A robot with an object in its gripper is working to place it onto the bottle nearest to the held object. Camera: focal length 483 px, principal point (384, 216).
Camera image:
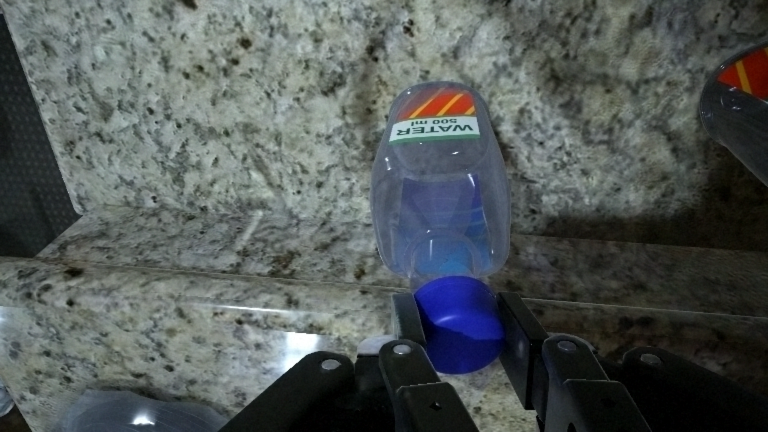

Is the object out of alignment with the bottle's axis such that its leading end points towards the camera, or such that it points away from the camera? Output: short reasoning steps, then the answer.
If it were straight, the object would be seen about 42° from end-on
It's seen about 46° from end-on
Its back end leans 46 - 42 = 4° away from the camera, so its leading end points towards the camera
Answer: Towards

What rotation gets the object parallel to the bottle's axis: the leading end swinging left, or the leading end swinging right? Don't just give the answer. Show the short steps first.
Leading end at (451, 307)
10 mm back along its center line: (456, 329)
If it were straight, that would be at (452, 328)
The difference has a component of 3.7 px right
At about 3.02 px/mm, that's 3.7 / 3.02 = 1.2 mm
Its back end leans asin(1.2 / 10) = 7° that way, so its leading end points left
Answer: Right

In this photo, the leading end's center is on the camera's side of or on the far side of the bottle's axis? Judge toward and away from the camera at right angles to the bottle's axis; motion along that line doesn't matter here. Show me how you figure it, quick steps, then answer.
Leading end at (451, 307), bottle at (442, 286)
Gap along the axis ≈ 15.2 mm
Pushed straight on, it lands at (451, 280)
Its miss has a component of 5.8 px towards the camera
Scale that way ≈ 2.05 px/mm
Offset = 5.8 / 2.05 = 2.8 mm
Answer: Camera's side

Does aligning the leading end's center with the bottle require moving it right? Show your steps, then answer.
Leading end at (451, 307), bottle at (442, 286)
Gap along the axis ≈ 15.2 mm
Pushed straight on, it lands at (451, 280)
Its miss has a component of 8.5 px right
Scale that way ≈ 2.65 px/mm
Offset = 8.5 / 2.65 = 3.2 mm
Answer: No

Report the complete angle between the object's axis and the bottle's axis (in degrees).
8°
